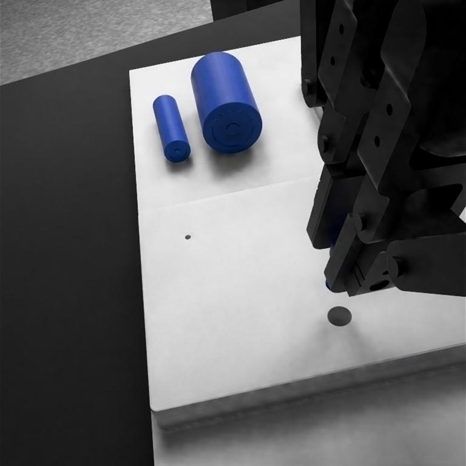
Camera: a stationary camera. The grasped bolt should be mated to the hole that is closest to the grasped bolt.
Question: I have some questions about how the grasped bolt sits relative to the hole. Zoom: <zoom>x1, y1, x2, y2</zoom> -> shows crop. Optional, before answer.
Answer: <zoom>300, 250, 400, 350</zoom>
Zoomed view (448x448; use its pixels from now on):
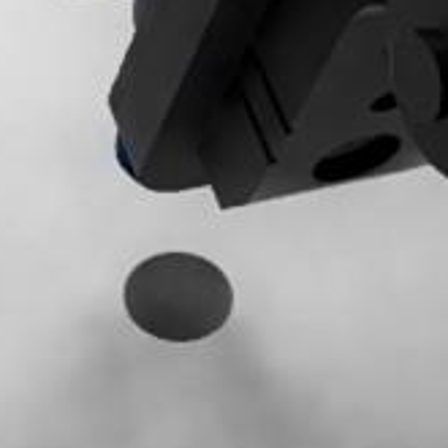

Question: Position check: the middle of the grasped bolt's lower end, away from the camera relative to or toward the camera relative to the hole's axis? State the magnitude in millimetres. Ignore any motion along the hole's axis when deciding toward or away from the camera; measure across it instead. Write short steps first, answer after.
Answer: Leading end at (163, 152), hole at (178, 295)
Gap along the axis ≈ 11.1 mm
Pushed straight in, it lands at (162, 230)
Its miss has a component of 64.4 px away from the camera
Scale that way ≈ 9.48 px/mm
Offset = 64.4 / 9.48 = 6.8 mm
Answer: 6.8 mm away

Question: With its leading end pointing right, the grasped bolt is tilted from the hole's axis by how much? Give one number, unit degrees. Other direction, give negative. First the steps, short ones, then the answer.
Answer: Leading end at (163, 152)
10 mm back along its center line: (187, 91)
If it were straight, that would be at (164, 75)
The difference has a component of 23.3 px right
At about 12.58 px/mm, that's 23.3 / 12.58 = 1.9 mm
Its top leans asin(1.9 / 10) = 11° that way, so its leading end points left
Answer: -11

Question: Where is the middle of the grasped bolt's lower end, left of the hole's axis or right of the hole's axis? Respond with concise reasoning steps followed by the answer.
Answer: Leading end at (163, 152), hole at (178, 295)
Gap along the axis ≈ 11.1 mm
Pushed straight in, it lands at (162, 230)
Its miss has a component of 17.5 px left
Scale that way ≈ 11.8 px/mm
Offset = 17.5 / 11.8 = 1.5 mm
Answer: left

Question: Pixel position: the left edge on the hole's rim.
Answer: (124, 293)

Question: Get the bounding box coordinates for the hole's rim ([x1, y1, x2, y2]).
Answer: [125, 253, 231, 339]

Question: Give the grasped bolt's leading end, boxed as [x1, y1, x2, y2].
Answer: [114, 109, 211, 195]

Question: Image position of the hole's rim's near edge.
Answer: (177, 340)

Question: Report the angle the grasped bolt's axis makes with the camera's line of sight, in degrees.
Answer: 32

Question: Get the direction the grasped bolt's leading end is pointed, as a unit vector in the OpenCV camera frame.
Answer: [-0.04, 0.56, 0.82]
